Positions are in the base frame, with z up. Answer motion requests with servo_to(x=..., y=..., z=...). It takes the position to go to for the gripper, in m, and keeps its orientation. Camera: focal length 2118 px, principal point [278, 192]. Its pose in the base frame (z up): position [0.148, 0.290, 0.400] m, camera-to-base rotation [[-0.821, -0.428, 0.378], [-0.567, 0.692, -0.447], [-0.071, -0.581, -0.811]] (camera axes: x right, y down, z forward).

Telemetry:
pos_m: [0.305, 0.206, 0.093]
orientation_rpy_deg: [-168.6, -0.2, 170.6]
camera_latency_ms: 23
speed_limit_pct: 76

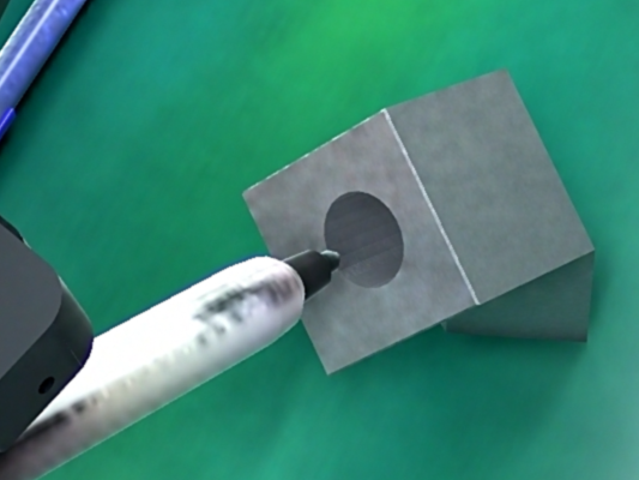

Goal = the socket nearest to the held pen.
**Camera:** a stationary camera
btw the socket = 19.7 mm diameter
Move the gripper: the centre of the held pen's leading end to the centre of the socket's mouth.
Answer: servo_to(x=0.303, y=0.199, z=0.092)
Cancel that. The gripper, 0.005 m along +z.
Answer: servo_to(x=0.305, y=0.206, z=0.098)
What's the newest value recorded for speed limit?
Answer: 76%
